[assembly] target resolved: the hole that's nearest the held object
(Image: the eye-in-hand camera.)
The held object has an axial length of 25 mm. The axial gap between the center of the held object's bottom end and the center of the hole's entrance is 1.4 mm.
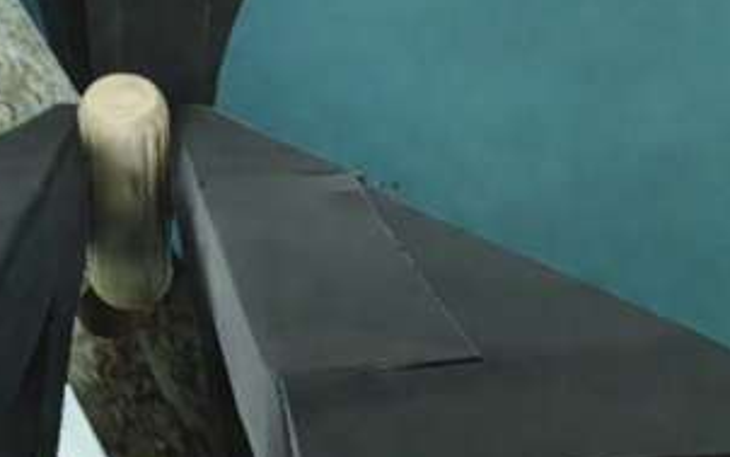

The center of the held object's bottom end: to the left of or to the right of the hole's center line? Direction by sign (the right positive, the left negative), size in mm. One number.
1.7

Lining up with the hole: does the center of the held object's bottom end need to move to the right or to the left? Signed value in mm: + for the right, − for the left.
-1.7

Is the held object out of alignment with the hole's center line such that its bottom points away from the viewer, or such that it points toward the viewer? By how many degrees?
toward, 2 degrees

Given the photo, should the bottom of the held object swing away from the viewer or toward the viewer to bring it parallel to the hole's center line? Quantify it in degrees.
away, 2 degrees

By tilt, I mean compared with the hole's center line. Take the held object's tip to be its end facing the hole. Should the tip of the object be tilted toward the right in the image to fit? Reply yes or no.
yes

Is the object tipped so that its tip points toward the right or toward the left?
Its tip points toward the left.

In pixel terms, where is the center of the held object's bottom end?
x=131, y=287

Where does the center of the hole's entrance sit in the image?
x=116, y=302

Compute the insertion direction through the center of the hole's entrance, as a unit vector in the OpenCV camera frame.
[0.15, 0.71, 0.69]

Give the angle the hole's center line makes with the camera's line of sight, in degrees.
40 degrees

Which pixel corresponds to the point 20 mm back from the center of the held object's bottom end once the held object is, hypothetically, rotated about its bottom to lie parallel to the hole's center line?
x=93, y=147

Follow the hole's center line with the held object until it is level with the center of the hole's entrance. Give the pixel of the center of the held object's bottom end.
x=133, y=297

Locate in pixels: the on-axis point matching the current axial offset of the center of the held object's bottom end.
x=114, y=293
